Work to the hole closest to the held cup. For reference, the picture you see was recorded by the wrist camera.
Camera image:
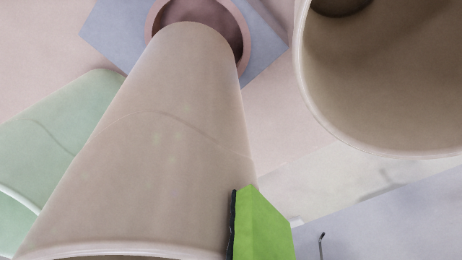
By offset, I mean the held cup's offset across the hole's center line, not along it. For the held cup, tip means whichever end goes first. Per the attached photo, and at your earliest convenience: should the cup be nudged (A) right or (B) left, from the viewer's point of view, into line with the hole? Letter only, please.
A
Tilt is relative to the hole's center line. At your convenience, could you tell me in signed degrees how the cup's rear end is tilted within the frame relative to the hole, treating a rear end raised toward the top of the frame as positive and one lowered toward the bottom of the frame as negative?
-8°
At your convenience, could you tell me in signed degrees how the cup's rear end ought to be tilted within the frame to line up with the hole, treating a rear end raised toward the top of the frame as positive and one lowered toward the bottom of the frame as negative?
+8°
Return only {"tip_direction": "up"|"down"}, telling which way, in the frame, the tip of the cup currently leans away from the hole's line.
{"tip_direction": "up"}
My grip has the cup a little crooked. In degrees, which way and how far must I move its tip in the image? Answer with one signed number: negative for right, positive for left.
-8°
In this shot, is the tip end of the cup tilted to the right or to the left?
It's tilted to the left.
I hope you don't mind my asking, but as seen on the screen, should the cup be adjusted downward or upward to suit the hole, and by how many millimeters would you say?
Upward, 12 mm
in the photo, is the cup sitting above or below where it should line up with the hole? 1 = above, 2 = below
2
